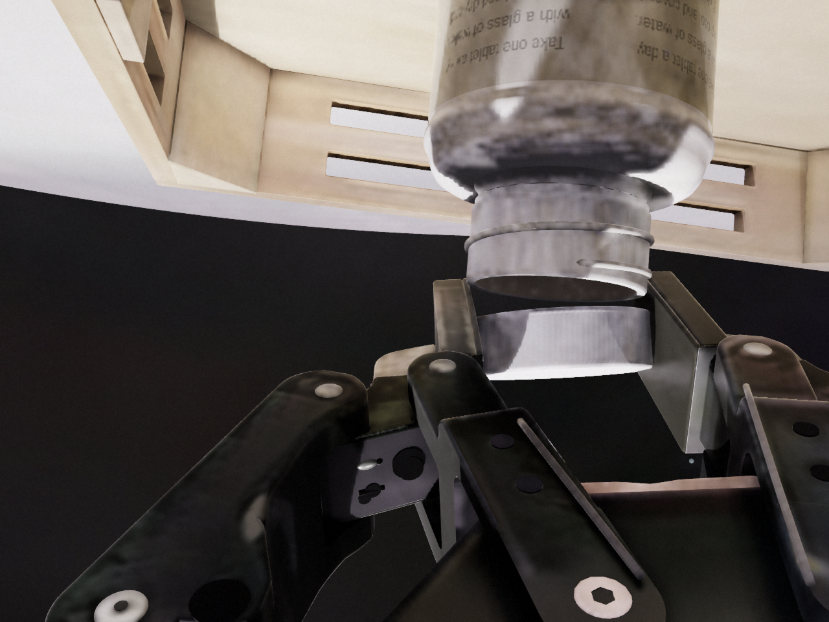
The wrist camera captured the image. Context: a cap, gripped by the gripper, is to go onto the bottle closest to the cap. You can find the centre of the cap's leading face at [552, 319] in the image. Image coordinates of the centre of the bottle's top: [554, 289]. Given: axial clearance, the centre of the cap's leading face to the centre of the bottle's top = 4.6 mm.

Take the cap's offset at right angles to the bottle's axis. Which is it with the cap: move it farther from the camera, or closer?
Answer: Move it closer to the camera, 12.9 mm.
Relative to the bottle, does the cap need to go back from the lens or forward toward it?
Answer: Forward toward the lens, 12.9 mm.
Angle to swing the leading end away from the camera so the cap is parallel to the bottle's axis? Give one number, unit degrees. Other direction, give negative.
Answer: -1
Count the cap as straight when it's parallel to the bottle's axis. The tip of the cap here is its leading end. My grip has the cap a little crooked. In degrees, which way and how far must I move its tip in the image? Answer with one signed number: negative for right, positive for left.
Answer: -8°
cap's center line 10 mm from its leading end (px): [556, 367]
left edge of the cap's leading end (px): [458, 325]
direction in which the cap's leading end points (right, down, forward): [-0.04, -0.99, 0.14]
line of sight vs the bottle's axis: 82°
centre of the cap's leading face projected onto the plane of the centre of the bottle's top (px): [554, 298]
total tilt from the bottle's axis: 8°
